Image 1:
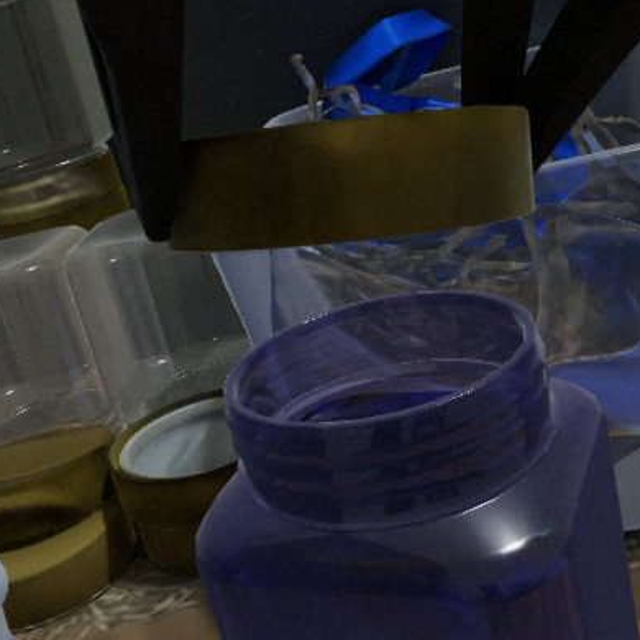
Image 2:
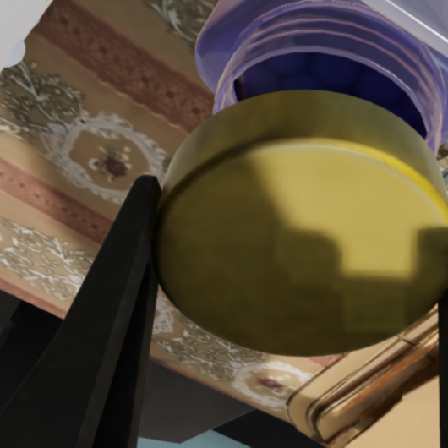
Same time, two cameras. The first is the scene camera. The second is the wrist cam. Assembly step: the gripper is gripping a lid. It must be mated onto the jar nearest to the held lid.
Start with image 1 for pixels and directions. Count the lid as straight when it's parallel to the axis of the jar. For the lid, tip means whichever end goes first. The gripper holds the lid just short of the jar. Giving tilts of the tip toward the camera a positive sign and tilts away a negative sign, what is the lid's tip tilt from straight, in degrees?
+11°
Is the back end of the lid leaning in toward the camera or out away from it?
away
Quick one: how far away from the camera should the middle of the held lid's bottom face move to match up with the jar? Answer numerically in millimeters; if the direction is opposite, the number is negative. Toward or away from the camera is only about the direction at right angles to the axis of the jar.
-0.4
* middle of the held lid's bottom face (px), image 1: (348, 228)
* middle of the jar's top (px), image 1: (374, 349)
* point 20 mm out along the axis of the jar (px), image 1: (347, 234)
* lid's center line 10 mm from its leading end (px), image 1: (341, 165)
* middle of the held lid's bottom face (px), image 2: (304, 207)
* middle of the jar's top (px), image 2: (320, 140)
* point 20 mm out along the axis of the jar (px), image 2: (303, 205)
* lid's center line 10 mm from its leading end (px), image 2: (304, 243)
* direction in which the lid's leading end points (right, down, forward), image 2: [0.00, -0.57, 0.82]
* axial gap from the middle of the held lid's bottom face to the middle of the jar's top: 20.8 mm
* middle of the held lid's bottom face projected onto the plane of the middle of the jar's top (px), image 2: (322, 140)
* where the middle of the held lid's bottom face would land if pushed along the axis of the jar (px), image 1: (376, 347)
